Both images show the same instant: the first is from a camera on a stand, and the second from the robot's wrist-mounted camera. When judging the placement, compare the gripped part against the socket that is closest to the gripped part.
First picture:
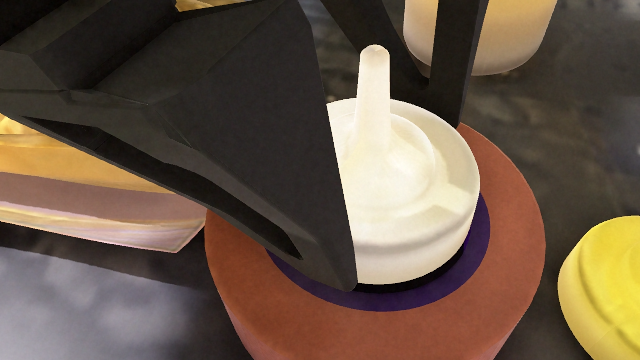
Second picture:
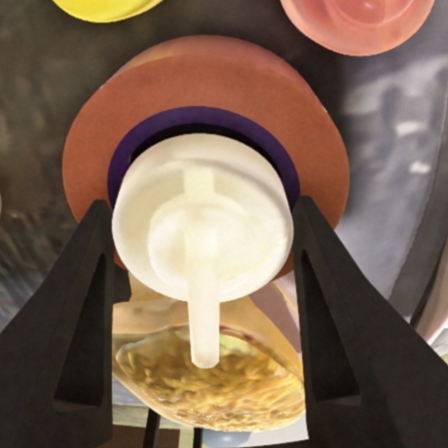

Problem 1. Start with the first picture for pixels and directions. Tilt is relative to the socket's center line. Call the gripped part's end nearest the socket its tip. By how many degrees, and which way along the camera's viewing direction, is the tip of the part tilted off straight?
4° away from the camera
